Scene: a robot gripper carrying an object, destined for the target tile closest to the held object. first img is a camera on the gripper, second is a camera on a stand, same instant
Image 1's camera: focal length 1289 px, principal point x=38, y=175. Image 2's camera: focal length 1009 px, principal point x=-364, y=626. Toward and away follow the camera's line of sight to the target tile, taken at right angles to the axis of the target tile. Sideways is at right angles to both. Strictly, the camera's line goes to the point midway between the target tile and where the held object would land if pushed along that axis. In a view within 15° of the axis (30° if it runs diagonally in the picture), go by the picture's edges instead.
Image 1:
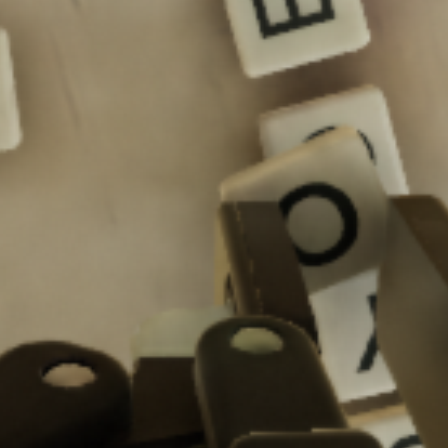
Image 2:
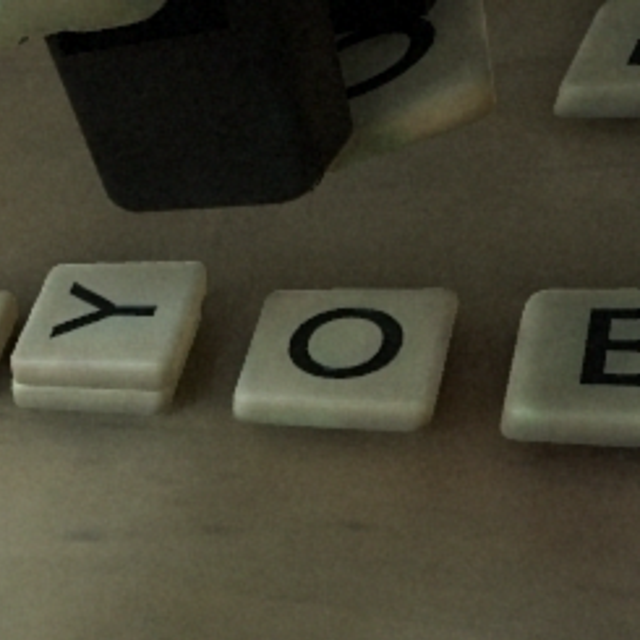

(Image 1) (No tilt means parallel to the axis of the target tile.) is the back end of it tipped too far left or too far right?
right
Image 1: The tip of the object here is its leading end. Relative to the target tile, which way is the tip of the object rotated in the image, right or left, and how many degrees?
Left, 7.5 degrees
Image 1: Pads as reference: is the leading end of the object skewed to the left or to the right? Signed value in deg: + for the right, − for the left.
-2.5
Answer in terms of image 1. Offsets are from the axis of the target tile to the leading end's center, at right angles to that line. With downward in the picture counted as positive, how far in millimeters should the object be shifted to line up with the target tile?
-3.3 mm
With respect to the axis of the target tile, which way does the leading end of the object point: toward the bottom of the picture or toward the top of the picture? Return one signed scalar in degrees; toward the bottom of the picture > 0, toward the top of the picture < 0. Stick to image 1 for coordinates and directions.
-14.2
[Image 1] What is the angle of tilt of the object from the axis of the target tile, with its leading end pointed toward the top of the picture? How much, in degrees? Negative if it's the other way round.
14.2
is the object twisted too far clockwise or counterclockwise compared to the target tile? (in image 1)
counterclockwise
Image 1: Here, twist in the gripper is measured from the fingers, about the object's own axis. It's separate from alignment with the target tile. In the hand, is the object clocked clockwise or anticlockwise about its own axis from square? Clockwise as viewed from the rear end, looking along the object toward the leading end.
Anticlockwise
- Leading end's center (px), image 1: x=310, y=211
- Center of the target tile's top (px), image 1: x=334, y=162
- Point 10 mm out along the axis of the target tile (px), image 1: x=341, y=171
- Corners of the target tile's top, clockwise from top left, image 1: x=254, y=118, x=381, y=83, x=413, y=207, x=287, y=239
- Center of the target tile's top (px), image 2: x=344, y=341
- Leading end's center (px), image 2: x=366, y=102
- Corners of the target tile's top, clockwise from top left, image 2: x=267, y=285, x=463, y=283, x=435, y=406, x=230, y=397
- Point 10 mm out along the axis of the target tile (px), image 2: x=355, y=270
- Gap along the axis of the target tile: 25.2 mm
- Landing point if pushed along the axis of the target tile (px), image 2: x=339, y=303
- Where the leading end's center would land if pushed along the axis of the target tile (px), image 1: x=295, y=183
